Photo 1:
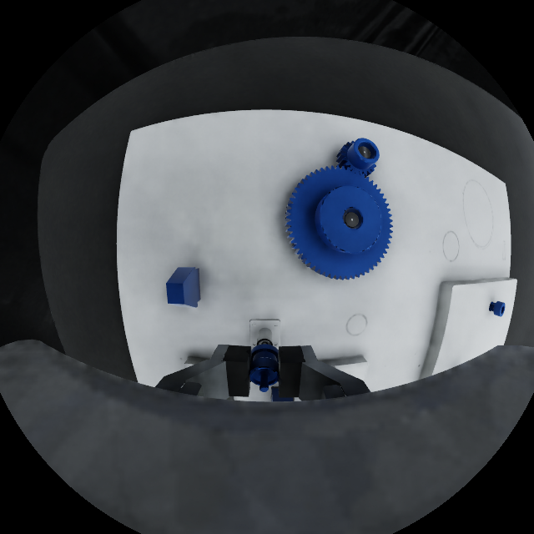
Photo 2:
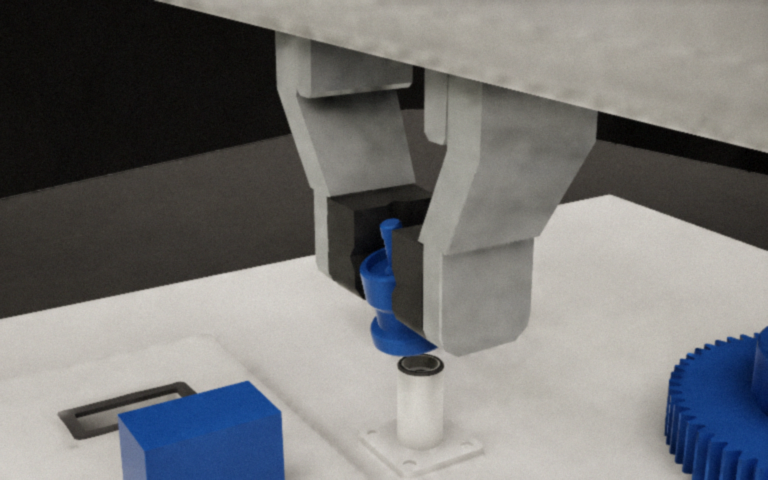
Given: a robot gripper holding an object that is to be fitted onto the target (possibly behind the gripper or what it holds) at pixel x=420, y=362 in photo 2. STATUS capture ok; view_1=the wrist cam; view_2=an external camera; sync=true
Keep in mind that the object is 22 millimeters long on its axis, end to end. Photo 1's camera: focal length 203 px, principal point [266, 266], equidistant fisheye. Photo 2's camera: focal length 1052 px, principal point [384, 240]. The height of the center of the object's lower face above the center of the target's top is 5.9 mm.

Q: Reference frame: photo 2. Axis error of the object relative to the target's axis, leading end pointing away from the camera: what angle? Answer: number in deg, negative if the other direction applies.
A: 6.5
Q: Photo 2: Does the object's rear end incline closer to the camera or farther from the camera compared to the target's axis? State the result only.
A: closer
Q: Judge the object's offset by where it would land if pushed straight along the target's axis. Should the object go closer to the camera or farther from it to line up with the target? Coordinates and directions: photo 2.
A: Farther
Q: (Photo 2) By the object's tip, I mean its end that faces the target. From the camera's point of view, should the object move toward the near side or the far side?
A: Toward the far side.
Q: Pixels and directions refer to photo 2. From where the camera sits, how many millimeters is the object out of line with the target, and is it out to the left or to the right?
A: 1.3 mm, to the left
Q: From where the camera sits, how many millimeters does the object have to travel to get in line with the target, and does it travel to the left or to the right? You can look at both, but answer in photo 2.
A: 1.3 mm, to the right
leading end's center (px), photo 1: [264, 354]
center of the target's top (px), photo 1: [264, 346]
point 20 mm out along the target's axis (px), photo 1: [263, 367]
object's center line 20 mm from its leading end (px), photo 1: [263, 385]
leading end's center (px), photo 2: [413, 335]
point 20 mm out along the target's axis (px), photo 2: [421, 258]
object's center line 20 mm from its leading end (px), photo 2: [392, 234]
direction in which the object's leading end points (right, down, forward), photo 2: [0.19, 0.89, 0.42]
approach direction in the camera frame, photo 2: [0.00, 0.94, 0.33]
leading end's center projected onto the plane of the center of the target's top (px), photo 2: [413, 365]
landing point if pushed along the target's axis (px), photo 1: [265, 349]
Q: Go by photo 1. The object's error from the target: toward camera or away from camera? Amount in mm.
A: Away from camera, 1.7 mm.
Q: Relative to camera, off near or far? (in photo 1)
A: Far
